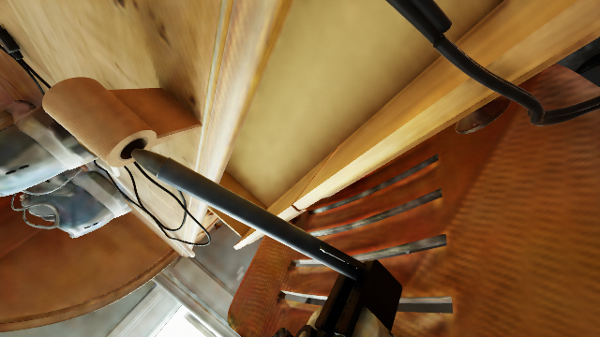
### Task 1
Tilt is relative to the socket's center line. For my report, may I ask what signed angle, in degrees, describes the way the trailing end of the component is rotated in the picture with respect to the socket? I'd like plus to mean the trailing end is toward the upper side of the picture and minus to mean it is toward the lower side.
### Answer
+14°

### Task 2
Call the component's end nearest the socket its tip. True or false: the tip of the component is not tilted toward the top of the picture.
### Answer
True

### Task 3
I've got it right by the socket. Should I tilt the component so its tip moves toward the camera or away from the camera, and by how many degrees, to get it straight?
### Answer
Tip away from the camera, 7°

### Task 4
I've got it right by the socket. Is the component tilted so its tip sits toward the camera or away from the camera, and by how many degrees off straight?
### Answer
Tip toward the camera, 7°

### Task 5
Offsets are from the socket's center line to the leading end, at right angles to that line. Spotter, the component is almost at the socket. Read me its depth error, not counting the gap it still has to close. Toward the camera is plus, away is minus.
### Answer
+3.9 mm
